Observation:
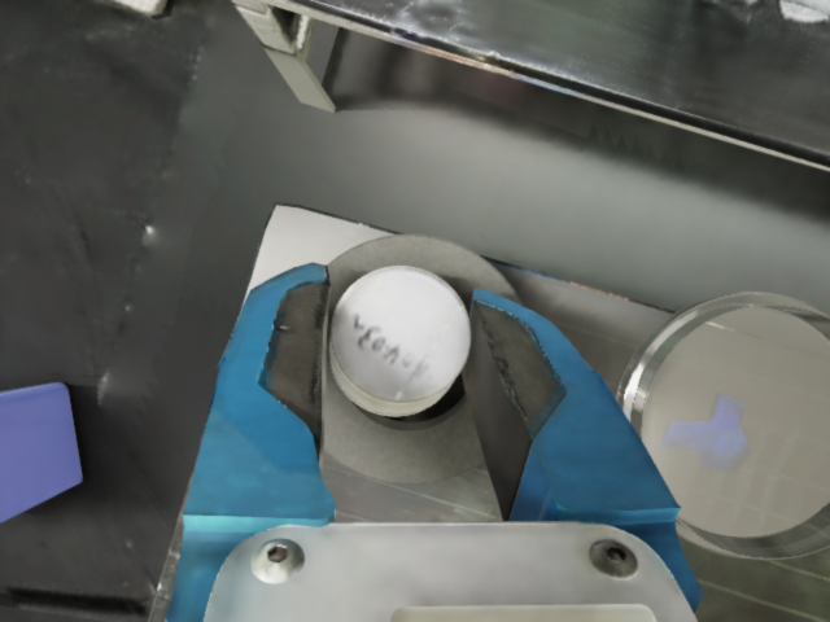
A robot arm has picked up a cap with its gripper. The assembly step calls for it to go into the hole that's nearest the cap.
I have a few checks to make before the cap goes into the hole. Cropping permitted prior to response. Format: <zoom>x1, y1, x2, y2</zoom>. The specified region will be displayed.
<zoom>230, 200, 530, 500</zoom>
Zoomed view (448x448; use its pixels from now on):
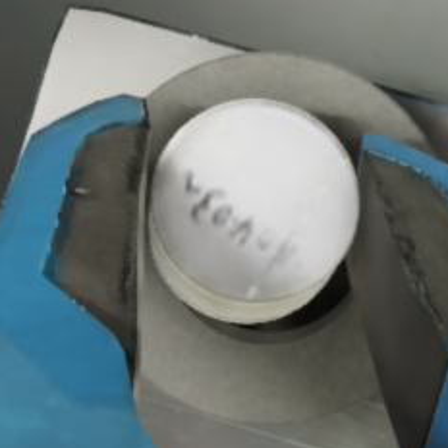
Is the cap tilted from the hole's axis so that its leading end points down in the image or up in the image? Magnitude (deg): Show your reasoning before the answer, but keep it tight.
Leading end at (247, 224)
20 mm back along its center line: (254, 201)
If it were straight, that would be at (239, 233)
The difference has a component of 31.0 px up in the image
At about 5.36 px/mm, that's 31.0 / 5.36 = 5.8 mm
Its rear end leans asin(5.8 / 20) = 17° that way, so its leading end points down in the image
Answer: 17° down
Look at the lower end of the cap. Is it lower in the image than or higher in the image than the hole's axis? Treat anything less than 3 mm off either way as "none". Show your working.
Leading end at (247, 224), hole at (266, 239)
Gap along the axis ≈ 8.8 mm
Pushed straight in, it lands at (249, 221)
Its miss has a component of 17.7 px up in the image
Scale that way ≈ 4.6 px/mm
Offset = 17.7 / 4.6 = 3.8 mm
Answer: Higher
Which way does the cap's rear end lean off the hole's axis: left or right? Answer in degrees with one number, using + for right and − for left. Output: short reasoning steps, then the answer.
Leading end at (247, 224)
20 mm back along its center line: (254, 201)
If it were straight, that would be at (239, 233)
The difference has a component of 15.0 px right
At about 5.35 px/mm, that's 15.0 / 5.35 = 2.8 mm
Its rear end leans asin(2.8 / 20) = 8° that way, so its leading end points left
Answer: 8
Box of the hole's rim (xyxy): [162, 133, 372, 344]
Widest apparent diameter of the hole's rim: 211 px
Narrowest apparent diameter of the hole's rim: 209 px
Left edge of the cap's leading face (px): (148, 221)
